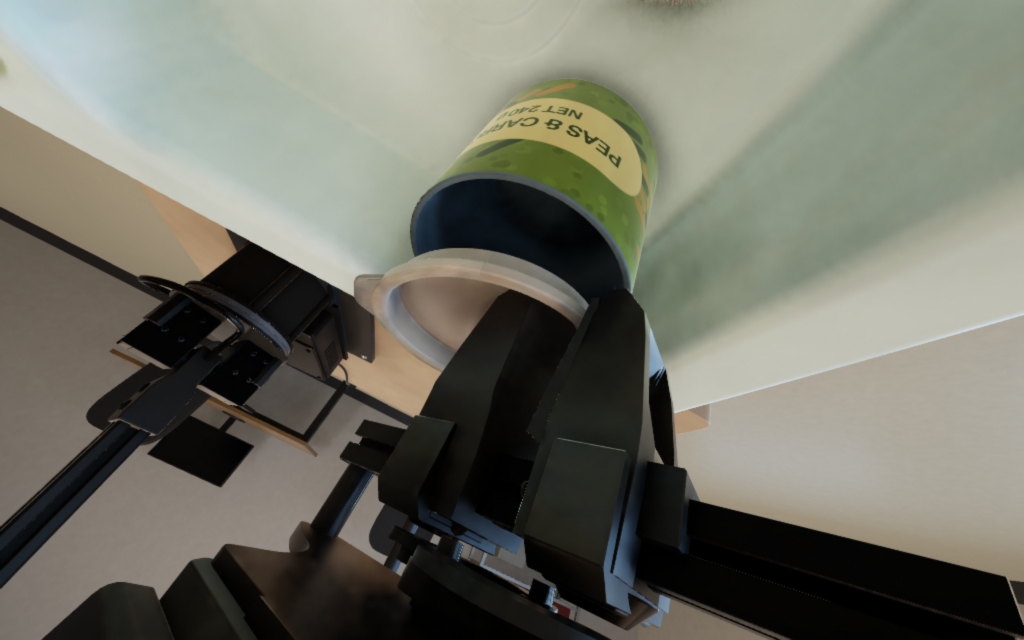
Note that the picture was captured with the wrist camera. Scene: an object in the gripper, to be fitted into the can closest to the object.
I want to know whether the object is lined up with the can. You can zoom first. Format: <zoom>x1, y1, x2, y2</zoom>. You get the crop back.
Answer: <zoom>320, 50, 700, 430</zoom>
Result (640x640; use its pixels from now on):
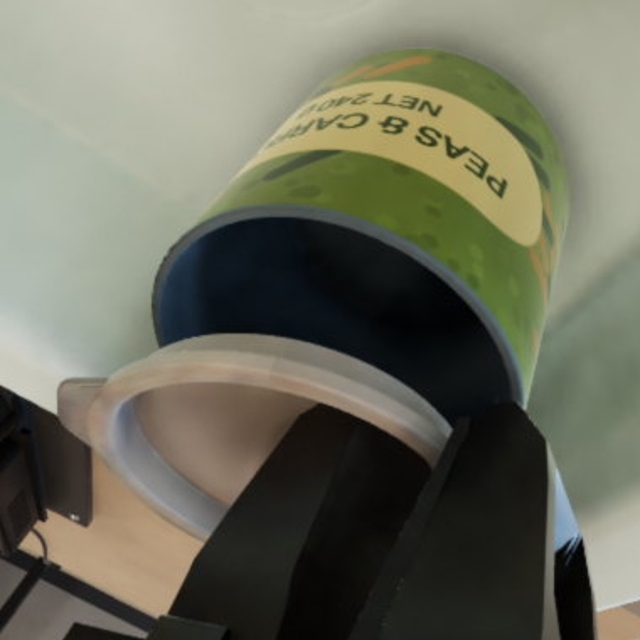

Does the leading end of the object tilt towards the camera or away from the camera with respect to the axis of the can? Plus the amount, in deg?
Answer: towards, 1°

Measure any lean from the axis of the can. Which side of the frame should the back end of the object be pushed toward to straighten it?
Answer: Left

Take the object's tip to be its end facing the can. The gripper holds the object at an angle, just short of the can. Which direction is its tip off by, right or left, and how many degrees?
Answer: Left, 8 degrees

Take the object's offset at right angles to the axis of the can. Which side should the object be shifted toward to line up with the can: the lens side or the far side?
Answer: the lens side

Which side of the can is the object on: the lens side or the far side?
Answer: the far side

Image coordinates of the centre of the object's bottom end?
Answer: (296, 454)

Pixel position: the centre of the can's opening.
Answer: (323, 389)

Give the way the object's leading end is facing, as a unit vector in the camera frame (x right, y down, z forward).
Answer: [0.23, -0.82, 0.53]

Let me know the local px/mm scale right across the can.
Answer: 6.1

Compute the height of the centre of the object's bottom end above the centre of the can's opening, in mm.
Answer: 7.0 mm

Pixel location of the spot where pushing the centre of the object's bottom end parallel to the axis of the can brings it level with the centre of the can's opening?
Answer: (311, 425)

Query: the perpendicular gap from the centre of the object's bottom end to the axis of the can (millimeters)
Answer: 10.5 mm
